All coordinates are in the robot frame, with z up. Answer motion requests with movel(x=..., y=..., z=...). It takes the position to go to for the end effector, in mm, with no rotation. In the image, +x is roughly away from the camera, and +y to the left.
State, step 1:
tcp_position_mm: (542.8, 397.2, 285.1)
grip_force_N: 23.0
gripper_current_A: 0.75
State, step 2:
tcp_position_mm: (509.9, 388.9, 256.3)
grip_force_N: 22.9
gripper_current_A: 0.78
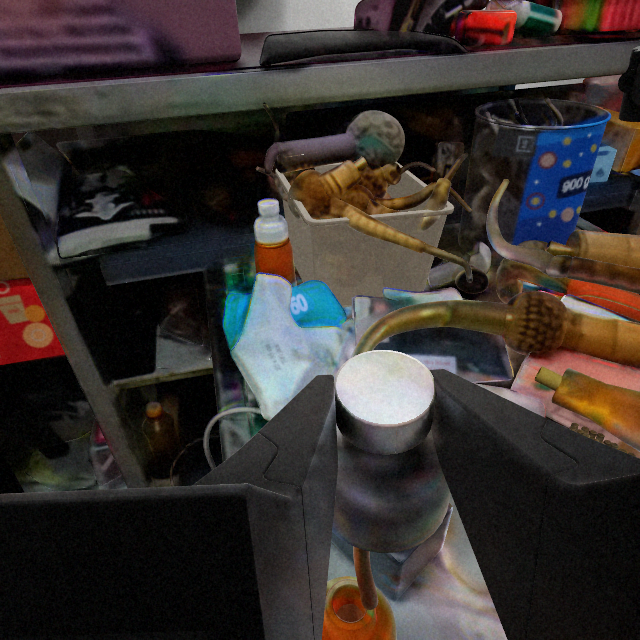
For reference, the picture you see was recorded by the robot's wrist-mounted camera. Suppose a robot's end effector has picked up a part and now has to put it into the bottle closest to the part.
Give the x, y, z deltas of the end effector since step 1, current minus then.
(-32.9, -8.3, -28.8)
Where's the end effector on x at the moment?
509.9
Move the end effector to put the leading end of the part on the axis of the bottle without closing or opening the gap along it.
movel(x=515.0, y=396.6, z=256.3)
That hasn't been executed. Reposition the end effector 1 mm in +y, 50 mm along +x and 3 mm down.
movel(x=559.9, y=389.9, z=253.3)
